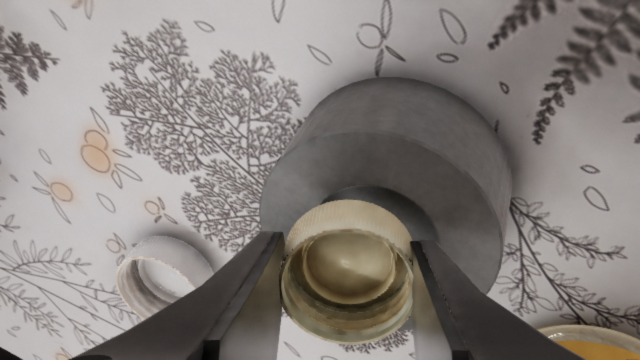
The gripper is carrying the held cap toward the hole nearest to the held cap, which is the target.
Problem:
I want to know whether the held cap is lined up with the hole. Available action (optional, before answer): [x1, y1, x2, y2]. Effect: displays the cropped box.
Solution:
[230, 80, 510, 360]
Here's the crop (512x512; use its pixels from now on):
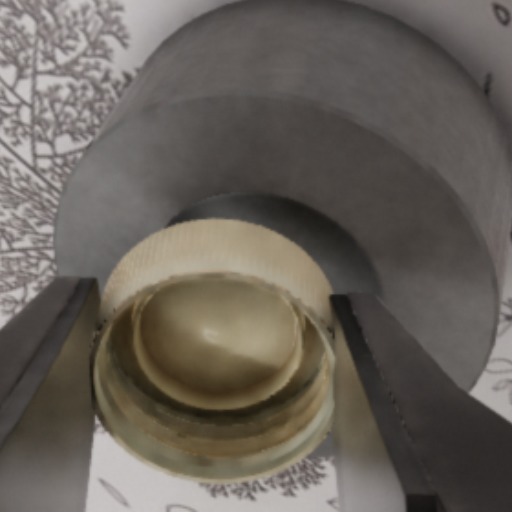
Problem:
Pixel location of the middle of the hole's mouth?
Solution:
x=264, y=292
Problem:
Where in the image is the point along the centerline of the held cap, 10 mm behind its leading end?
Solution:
x=215, y=367
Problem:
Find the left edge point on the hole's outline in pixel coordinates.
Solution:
x=154, y=247
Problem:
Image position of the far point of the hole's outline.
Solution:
x=231, y=371
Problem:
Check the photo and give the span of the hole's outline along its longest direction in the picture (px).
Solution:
239
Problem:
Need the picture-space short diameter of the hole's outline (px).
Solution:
182
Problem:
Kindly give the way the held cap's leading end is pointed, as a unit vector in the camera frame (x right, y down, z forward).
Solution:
[0.07, -0.45, 0.89]
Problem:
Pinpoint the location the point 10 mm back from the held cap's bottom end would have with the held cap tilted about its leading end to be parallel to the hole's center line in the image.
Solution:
x=196, y=372
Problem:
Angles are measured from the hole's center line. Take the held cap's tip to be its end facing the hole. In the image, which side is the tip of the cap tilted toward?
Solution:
Left
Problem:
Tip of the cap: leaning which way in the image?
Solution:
Left
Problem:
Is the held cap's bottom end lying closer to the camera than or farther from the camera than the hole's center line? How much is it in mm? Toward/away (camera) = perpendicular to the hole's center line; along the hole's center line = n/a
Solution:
4.1 mm closer
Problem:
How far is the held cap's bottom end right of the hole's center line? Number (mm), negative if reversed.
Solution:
-4.1
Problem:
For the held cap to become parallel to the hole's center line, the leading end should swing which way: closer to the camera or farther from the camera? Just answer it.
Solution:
Closer
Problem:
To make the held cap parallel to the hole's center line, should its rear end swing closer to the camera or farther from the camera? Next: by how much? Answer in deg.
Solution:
11 deg farther
